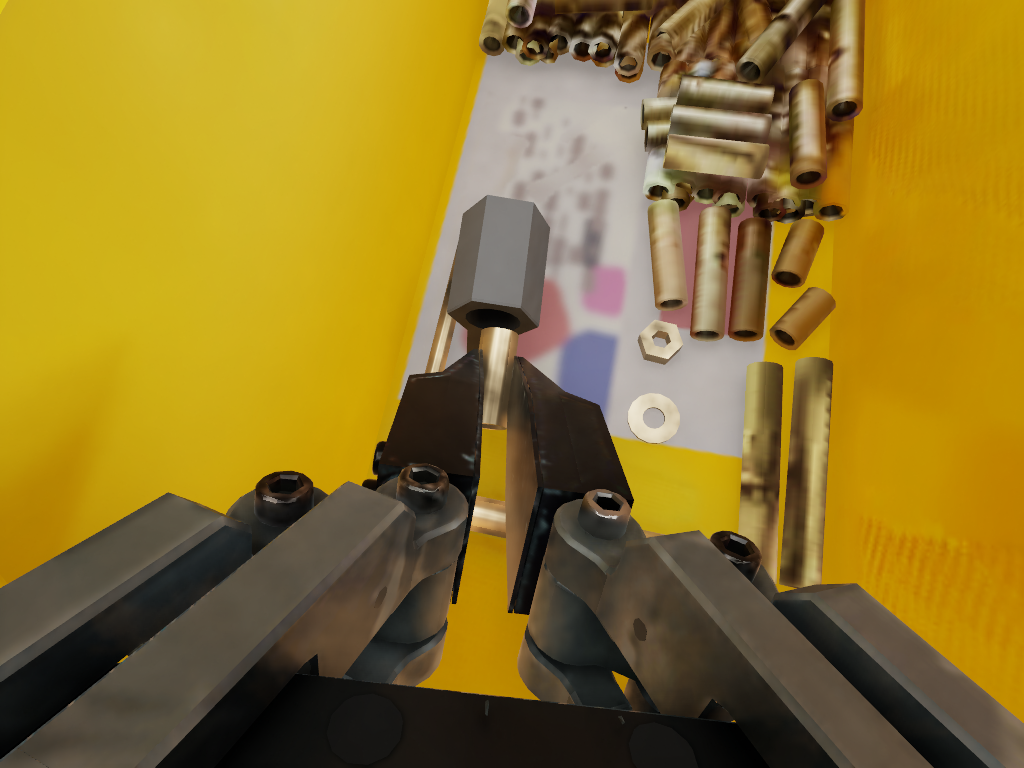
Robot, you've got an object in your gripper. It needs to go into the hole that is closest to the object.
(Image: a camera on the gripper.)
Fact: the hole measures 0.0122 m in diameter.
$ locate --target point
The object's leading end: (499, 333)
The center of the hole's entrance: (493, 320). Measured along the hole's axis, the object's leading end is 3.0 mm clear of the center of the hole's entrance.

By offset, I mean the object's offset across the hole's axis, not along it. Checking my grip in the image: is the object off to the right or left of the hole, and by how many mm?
Right, 1.9 mm
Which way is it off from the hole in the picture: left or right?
Right
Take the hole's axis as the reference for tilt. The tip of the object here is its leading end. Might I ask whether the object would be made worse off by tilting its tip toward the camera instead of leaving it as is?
Yes
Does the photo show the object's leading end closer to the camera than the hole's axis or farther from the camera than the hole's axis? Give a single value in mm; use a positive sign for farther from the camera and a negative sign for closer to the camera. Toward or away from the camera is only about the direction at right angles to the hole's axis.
-0.2
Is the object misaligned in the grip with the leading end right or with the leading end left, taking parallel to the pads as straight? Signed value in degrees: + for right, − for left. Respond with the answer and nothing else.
0
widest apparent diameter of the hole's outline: 55 px
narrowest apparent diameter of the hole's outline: 21 px
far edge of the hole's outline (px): (491, 330)
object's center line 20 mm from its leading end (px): (487, 423)
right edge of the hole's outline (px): (520, 324)
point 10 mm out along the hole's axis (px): (487, 363)
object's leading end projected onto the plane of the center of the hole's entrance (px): (501, 321)
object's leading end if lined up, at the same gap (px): (491, 332)
